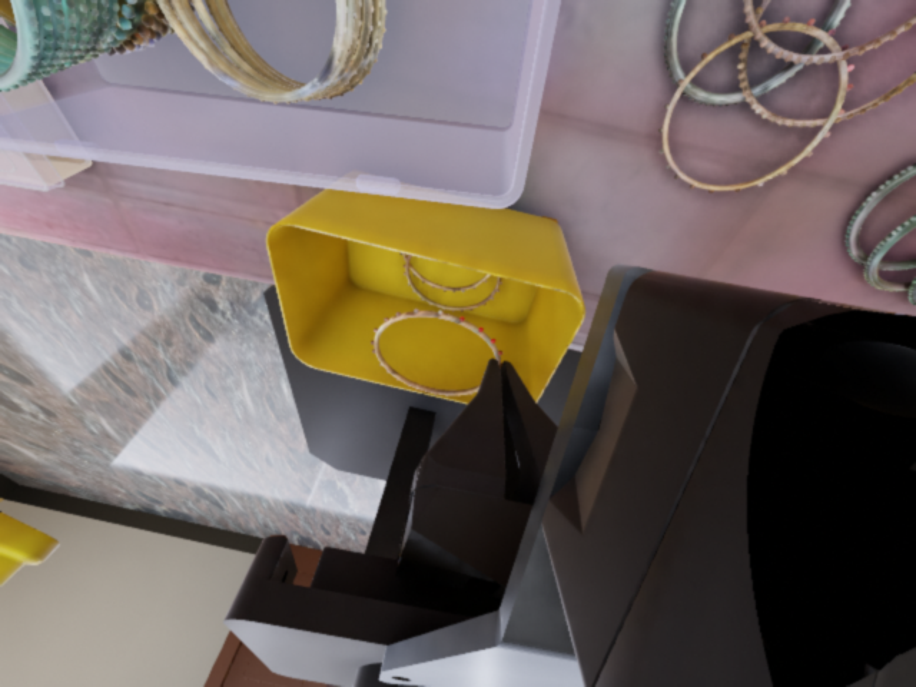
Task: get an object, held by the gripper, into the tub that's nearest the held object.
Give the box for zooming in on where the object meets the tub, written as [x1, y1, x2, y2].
[180, 40, 750, 610]
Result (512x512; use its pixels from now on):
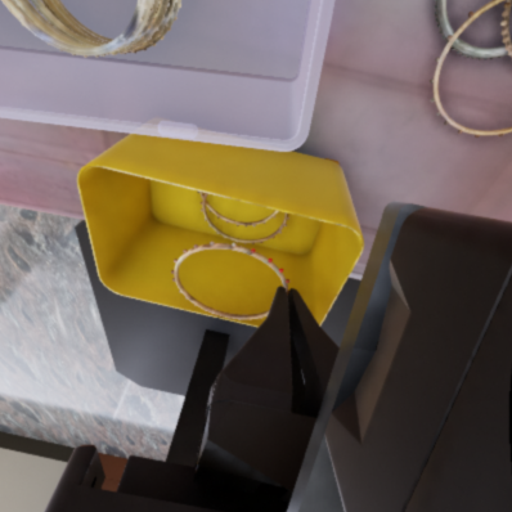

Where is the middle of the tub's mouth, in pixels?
(214, 265)

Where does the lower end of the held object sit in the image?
(231, 283)

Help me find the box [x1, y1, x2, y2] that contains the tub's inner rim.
[76, 160, 370, 337]

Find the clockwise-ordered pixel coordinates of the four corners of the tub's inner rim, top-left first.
(76, 160), (370, 231), (310, 337), (103, 288)

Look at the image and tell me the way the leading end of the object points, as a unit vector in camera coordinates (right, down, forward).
[0.17, -0.75, 0.64]

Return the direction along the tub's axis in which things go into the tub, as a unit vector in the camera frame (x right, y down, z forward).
[0.15, -0.69, 0.71]

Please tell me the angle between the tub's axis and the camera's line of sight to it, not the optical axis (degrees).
45°

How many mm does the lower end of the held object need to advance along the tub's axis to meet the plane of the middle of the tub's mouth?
9 mm

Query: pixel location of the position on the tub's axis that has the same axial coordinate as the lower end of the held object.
(210, 277)

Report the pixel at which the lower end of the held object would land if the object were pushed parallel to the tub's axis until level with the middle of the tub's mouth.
(234, 271)

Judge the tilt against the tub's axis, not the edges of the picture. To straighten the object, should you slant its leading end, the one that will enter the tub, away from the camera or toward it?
away

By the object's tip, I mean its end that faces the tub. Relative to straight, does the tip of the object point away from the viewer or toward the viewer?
toward

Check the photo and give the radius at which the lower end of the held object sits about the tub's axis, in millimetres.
10 mm
